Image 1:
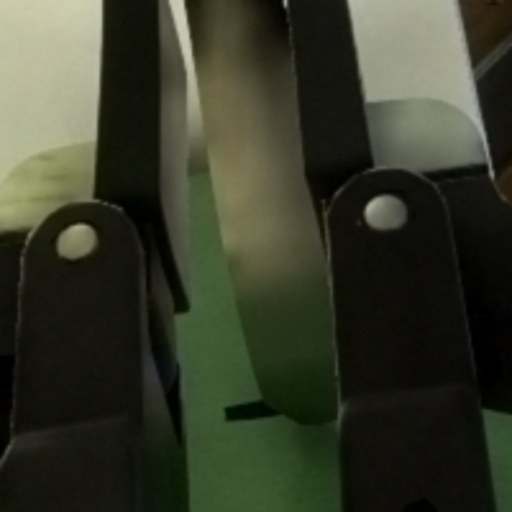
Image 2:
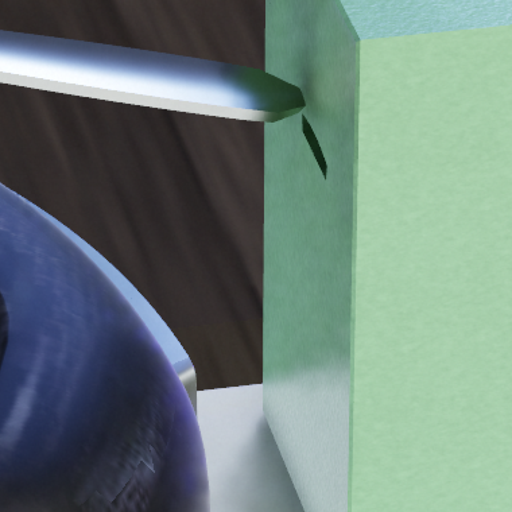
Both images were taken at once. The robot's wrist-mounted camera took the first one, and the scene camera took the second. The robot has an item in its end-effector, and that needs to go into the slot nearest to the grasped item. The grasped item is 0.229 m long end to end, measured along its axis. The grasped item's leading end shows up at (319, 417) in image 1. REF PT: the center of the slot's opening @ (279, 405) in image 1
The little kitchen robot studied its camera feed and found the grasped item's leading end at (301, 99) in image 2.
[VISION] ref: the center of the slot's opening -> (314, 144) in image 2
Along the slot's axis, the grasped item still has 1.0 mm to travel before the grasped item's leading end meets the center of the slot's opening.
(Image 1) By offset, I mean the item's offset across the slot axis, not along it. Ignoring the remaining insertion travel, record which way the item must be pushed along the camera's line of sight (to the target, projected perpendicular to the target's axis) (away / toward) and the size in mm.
Away, 6 mm
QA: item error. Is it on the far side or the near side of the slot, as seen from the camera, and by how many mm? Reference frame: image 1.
Near side, 6 mm
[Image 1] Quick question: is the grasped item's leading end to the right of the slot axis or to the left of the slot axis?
right
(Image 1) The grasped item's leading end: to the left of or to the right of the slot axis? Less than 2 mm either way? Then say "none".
right
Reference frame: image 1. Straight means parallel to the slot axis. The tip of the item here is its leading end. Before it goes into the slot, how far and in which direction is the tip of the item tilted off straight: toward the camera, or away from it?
15° away from the camera
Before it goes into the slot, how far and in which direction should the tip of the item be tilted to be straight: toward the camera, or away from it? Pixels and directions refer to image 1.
15° toward the camera
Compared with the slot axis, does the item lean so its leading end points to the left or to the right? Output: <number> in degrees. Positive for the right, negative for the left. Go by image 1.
0
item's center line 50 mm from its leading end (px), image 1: (268, 170)
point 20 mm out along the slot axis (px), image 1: (254, 291)
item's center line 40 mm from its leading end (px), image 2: (74, 65)
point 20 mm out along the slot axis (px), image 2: (198, 156)
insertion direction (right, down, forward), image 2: [0.98, -0.11, 0.15]
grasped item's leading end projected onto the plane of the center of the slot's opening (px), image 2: (306, 99)
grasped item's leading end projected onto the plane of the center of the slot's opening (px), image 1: (321, 423)
